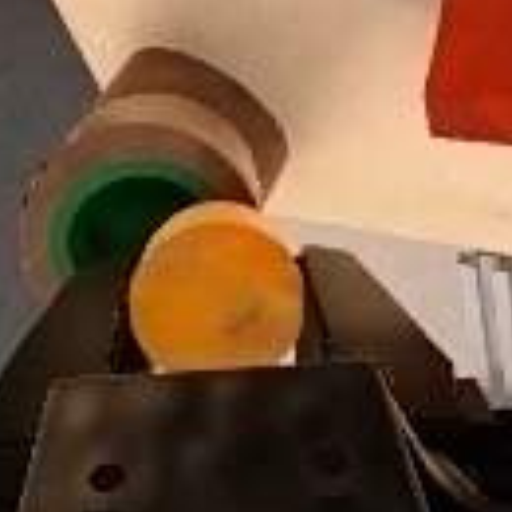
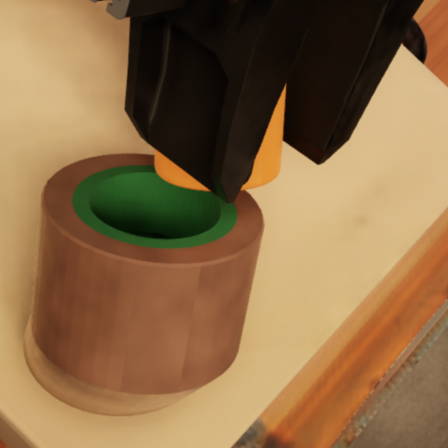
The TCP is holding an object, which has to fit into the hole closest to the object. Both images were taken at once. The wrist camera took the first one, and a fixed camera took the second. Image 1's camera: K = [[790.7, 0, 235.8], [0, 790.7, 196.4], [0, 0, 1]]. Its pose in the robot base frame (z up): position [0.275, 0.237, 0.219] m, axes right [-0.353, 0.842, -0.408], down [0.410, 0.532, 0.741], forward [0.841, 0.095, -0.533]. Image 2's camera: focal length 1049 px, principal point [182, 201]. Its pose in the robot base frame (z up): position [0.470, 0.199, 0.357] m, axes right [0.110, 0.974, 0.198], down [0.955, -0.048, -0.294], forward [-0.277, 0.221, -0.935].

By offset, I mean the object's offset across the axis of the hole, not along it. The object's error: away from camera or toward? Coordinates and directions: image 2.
Away from the camera.

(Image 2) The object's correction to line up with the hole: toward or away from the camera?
Toward

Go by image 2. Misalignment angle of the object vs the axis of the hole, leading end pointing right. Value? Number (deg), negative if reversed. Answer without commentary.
7

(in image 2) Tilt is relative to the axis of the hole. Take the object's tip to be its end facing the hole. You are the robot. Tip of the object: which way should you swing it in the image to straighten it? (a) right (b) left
b

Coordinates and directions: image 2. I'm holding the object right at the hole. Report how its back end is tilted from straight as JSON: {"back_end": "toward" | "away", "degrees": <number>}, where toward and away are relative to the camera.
{"back_end": "away", "degrees": 8}
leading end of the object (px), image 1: [216, 270]
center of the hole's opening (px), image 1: [141, 243]
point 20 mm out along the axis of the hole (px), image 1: [128, 287]
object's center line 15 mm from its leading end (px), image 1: [217, 290]
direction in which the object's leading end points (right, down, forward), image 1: [-0.03, -0.12, 0.99]
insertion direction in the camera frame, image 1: [-0.01, -0.30, 0.95]
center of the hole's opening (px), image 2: [154, 203]
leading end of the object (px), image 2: [216, 171]
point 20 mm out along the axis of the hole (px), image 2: [167, 115]
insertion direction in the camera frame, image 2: [-0.14, 0.87, 0.47]
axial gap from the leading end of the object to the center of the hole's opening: 5.3 mm
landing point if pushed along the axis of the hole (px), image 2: [212, 193]
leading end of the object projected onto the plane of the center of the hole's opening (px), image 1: [217, 259]

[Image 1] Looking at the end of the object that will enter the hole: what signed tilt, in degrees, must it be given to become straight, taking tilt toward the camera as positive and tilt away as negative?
10°
